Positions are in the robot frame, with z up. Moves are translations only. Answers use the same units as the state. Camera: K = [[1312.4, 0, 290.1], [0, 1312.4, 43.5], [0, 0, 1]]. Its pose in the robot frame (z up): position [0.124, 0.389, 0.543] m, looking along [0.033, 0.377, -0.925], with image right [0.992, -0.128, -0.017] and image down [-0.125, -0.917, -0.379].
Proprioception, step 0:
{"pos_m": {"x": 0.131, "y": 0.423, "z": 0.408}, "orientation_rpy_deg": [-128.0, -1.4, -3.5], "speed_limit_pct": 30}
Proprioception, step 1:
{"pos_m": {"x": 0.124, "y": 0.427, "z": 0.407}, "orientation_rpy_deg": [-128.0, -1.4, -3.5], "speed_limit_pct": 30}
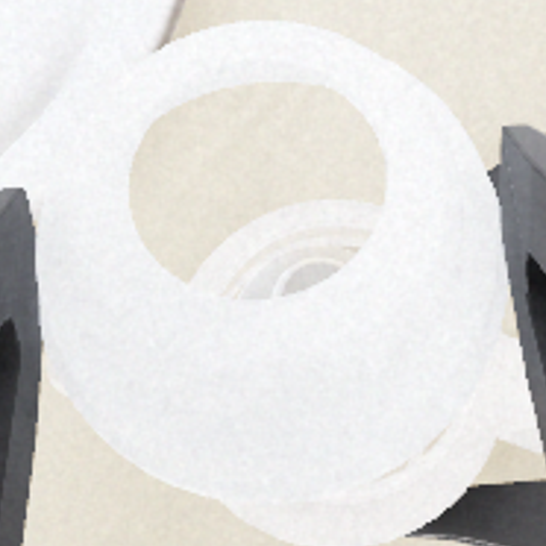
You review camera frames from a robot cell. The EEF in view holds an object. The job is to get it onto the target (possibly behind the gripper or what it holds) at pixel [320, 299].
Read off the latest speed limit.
30%
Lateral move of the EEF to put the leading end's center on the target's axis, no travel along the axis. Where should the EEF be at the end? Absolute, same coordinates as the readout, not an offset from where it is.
{"x": 0.129, "y": 0.426, "z": 0.407}
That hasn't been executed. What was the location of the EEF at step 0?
{"x": 0.131, "y": 0.423, "z": 0.408}
